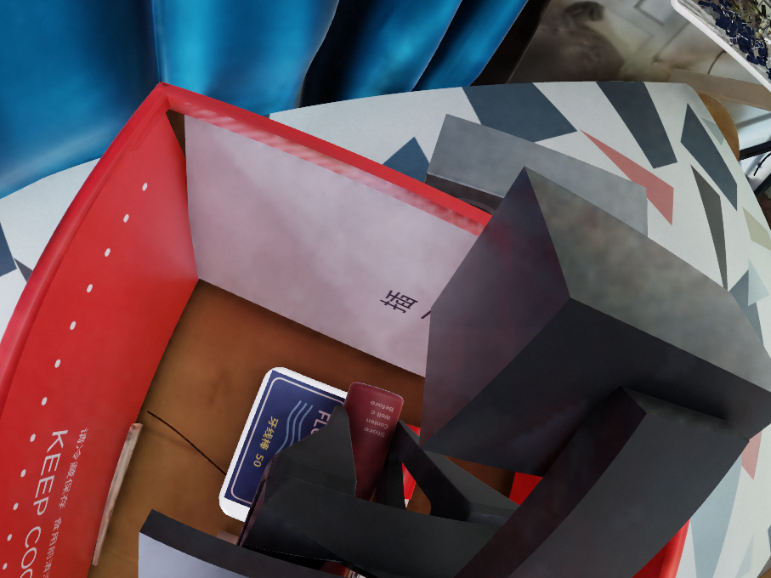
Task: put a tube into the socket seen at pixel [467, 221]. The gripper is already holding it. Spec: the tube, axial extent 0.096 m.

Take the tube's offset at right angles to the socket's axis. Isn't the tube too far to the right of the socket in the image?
No

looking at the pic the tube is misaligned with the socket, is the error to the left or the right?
to the left

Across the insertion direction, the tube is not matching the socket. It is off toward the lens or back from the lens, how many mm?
Back from the lens, 18.3 mm.
